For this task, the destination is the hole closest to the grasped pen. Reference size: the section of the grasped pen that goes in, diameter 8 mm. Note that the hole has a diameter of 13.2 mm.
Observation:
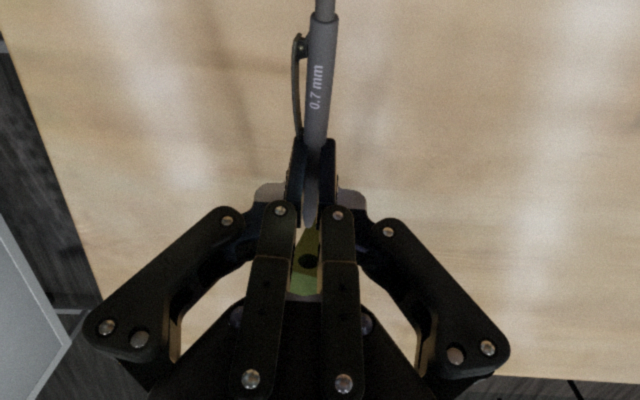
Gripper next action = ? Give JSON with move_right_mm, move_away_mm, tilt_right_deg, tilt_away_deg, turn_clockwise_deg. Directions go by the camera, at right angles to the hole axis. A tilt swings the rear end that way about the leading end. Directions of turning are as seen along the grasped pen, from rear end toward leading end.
{"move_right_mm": 1.9, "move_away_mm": -7.5, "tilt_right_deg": 0, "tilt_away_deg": 20, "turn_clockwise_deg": 0}

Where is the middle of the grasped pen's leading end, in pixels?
(308,225)

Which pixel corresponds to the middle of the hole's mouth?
(308,261)

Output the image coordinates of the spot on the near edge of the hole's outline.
(308,268)

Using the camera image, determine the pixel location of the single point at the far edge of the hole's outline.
(309,253)

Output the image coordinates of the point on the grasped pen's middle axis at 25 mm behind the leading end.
(309,202)

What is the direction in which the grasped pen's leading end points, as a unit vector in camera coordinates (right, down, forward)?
[-0.05, 0.57, 0.82]

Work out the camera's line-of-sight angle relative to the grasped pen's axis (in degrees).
31

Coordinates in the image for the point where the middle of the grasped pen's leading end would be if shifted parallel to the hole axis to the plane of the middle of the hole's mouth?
(306,252)

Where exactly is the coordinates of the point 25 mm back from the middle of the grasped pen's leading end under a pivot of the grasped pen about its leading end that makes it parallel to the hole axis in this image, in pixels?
(310,190)
